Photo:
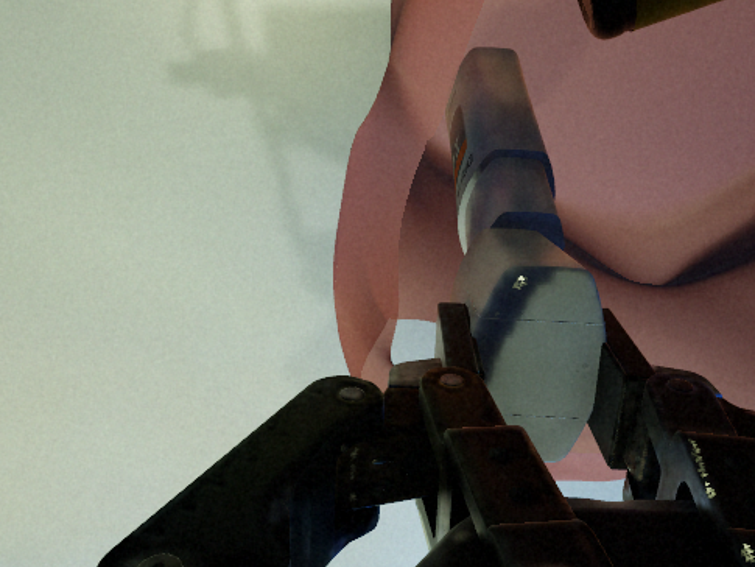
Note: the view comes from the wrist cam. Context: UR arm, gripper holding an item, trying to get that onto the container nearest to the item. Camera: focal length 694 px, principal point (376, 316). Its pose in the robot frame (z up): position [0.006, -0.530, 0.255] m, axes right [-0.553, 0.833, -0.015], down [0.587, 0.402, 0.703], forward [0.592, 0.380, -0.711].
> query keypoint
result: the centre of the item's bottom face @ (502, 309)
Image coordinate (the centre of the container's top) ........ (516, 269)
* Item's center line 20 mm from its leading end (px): (515, 333)
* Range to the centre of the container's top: 20.4 cm
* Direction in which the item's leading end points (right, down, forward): [0.00, -0.31, 0.95]
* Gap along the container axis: 13.2 mm
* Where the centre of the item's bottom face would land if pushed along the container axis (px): (496, 278)
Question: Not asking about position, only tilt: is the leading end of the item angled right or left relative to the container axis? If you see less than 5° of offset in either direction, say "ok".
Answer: Left
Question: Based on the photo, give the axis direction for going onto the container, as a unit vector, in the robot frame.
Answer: [0.00, 0.00, -1.00]
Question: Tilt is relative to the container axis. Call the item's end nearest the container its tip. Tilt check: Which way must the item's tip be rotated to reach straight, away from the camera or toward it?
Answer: The tip must be rotated 26° toward the camera.
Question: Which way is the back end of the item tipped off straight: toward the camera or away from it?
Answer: The back end is tipped toward the camera.
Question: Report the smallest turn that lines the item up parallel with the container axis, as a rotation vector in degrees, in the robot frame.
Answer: [-14, 23, 0]
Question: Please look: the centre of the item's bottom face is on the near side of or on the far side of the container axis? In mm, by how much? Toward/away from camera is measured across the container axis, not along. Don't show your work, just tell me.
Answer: 2.0 mm to the far side
